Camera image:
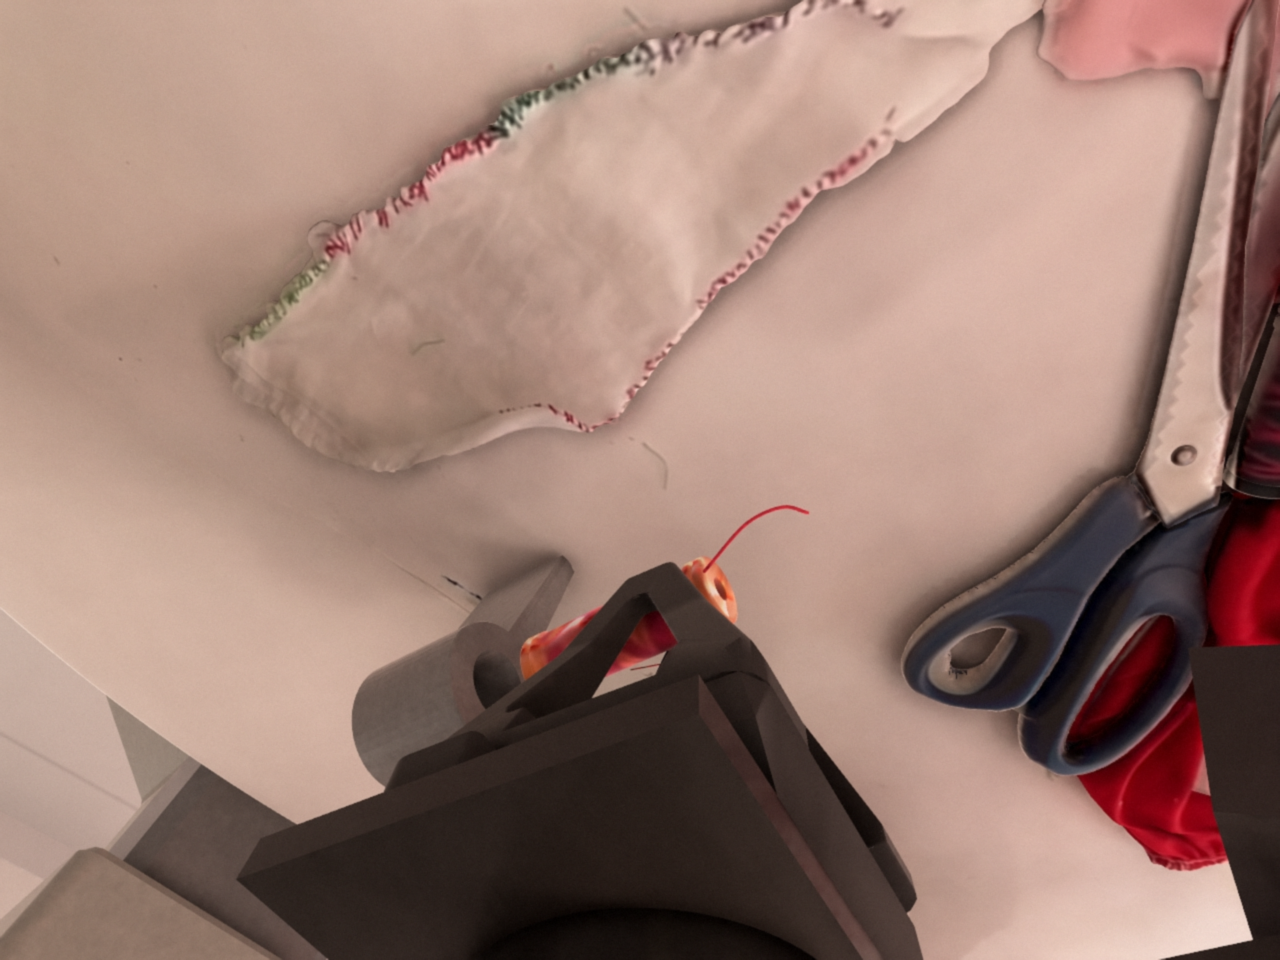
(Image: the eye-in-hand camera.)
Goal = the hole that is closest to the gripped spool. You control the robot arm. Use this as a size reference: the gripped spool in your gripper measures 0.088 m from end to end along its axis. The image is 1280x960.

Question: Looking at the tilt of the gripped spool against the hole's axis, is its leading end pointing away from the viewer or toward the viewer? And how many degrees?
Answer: 0°

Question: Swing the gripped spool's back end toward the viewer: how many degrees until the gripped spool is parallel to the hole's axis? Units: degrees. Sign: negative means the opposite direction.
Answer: 0

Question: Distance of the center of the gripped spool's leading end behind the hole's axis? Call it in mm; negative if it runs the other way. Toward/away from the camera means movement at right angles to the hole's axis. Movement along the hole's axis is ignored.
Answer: 3.8

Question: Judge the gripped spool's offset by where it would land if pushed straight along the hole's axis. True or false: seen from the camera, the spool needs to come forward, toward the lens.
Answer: True

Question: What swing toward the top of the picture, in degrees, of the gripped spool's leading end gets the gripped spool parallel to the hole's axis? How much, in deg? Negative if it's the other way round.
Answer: 1
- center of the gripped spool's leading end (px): (539, 670)
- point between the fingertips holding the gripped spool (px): (676, 602)
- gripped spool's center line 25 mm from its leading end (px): (611, 638)
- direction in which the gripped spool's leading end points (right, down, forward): [-0.82, 0.44, 0.36]
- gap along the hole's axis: 12.1 mm
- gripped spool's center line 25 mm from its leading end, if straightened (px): (611, 639)
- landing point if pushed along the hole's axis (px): (507, 684)
